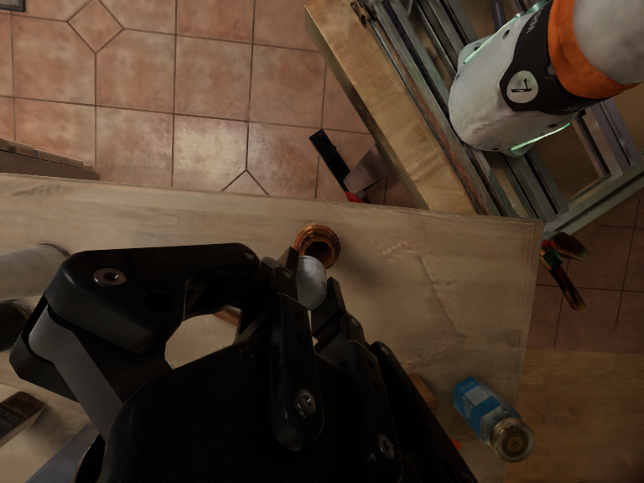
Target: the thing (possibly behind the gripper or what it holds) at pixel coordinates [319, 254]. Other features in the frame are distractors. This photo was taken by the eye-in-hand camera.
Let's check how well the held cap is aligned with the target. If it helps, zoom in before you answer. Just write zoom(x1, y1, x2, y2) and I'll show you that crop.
zoom(250, 190, 370, 310)
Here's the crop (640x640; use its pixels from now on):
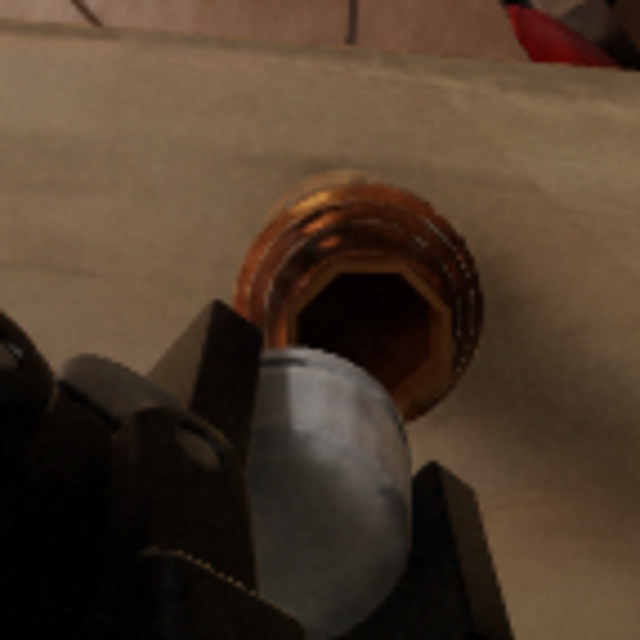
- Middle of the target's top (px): (368, 344)
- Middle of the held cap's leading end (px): (289, 456)
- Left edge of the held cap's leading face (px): (168, 457)
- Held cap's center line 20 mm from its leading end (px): (285, 543)
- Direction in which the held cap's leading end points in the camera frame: [-0.05, -0.33, 0.94]
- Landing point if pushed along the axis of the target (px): (292, 426)
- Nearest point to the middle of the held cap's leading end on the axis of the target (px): (375, 365)

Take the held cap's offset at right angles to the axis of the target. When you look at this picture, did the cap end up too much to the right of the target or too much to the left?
left

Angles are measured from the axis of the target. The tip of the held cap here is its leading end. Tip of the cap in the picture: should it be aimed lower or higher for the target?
lower

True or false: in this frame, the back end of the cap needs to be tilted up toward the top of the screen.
True

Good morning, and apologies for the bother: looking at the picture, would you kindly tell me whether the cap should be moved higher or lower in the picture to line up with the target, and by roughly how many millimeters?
Higher, by 11.3 mm

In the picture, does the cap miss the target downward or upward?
It misses downward in the picture.
